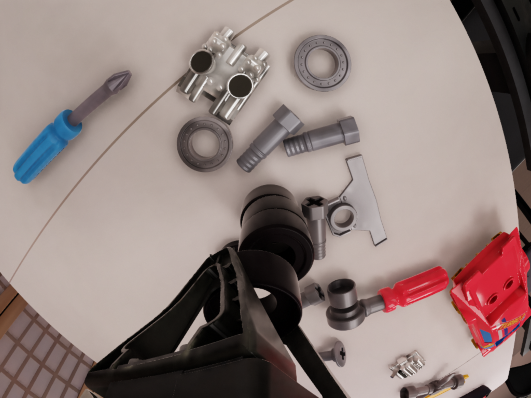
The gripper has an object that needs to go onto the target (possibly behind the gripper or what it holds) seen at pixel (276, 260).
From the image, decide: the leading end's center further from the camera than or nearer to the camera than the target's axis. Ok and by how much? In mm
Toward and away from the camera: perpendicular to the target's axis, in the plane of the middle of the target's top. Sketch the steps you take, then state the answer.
Leading end at [253, 282], target at [276, 260]
Gap along the axis ≈ 20.3 mm
Pushed straight on, it lands at [253, 259]
Its miss has a component of 1.2 px nearer to the camera
Scale that way ≈ 1.42 px/mm
Offset = 1.2 / 1.42 = 0.8 mm
Answer: 0.8 mm nearer

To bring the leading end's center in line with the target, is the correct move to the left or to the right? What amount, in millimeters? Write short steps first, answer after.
Leading end at [253, 282], target at [276, 260]
Gap along the axis ≈ 20.3 mm
Pushed straight on, it lands at [253, 259]
Its miss has a component of 22.8 px to the left
Scale that way ≈ 1.75 px/mm
Offset = 22.8 / 1.75 = 13.0 mm
Answer: 13.0 mm right

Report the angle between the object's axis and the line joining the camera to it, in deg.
44

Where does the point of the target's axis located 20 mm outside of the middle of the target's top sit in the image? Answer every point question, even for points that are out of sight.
[279, 282]

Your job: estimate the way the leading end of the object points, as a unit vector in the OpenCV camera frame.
[-0.02, -0.45, 0.89]
